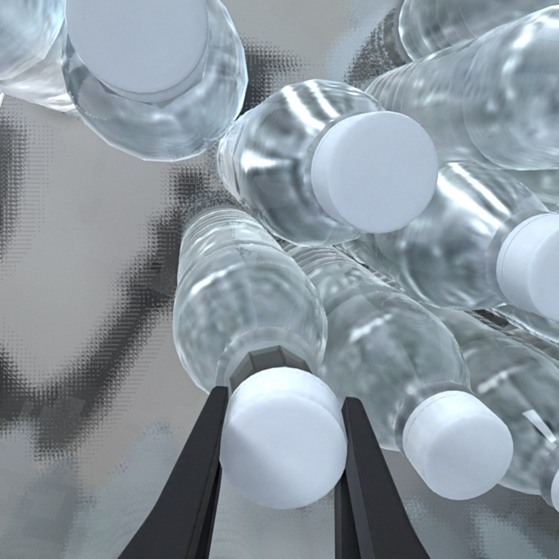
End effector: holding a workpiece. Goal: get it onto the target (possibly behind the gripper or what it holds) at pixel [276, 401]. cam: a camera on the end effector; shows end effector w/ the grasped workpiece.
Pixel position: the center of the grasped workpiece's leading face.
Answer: [283, 421]
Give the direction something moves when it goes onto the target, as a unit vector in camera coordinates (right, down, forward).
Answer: [-0.17, -0.25, 0.95]
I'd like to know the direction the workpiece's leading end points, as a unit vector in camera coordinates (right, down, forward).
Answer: [0.01, -0.21, 0.98]
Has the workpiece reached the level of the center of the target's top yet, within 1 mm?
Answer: No
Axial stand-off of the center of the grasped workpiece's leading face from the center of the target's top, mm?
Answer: 8.8 mm
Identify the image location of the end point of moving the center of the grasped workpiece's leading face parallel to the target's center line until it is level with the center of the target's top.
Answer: [277, 403]
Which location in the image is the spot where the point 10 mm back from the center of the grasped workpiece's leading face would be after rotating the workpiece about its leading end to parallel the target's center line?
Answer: [291, 445]
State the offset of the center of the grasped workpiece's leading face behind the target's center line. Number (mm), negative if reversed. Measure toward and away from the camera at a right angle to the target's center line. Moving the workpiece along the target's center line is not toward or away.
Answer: 0.6
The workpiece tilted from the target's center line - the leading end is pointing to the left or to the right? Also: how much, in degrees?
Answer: Right, 9.3 degrees
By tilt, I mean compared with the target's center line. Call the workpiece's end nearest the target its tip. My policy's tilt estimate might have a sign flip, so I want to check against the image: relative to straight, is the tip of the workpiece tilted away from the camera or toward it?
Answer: The tip is tilted away from the camera.
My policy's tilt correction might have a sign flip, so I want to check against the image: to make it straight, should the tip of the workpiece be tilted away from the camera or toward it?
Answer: The tip should be tilted toward the camera.
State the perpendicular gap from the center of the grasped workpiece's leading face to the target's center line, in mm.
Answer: 0.6 mm
